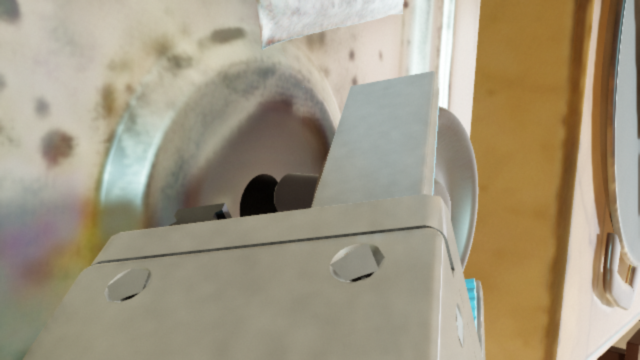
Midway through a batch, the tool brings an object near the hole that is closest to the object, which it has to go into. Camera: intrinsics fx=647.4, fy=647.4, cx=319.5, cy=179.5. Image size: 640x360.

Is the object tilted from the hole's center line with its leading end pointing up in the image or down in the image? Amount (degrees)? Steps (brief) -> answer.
Leading end at (287, 194)
10 mm back along its center line: (311, 199)
If it were straight, that would be at (311, 198)
The difference has a component of 0.4 px down in the image
At about 3.14 px/mm, that's 0.4 / 3.14 = 0.1 mm
Its back end leans asin(0.1 / 10) = 1° that way, so its leading end points up in the image
So: up, 1 deg
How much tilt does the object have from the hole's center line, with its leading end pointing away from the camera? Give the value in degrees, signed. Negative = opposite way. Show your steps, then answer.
If it were straight, the object would be seen about 51° from end-on
It's seen about 50° from end-on
Its back end leans 51 - 50 = 1° toward the camera, so its leading end points away from the camera
So: +1
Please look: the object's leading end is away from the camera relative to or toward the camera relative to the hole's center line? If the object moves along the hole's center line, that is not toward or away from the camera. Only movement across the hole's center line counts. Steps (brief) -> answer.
Leading end at (287, 194), hole at (261, 205)
Gap along the axis ≈ 8.4 mm
Pushed straight in, it lands at (268, 191)
Its miss has a component of 4.1 px away from the camera
Scale that way ≈ 1.98 px/mm
Offset = 4.1 / 1.98 = 2.1 mm
So: away
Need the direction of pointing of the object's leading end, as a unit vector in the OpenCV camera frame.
[-0.79, -0.12, 0.60]
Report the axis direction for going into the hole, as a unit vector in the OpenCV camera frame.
[-0.80, -0.11, 0.60]
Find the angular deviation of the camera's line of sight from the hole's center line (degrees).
49 deg
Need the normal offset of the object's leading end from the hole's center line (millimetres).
5.3 mm
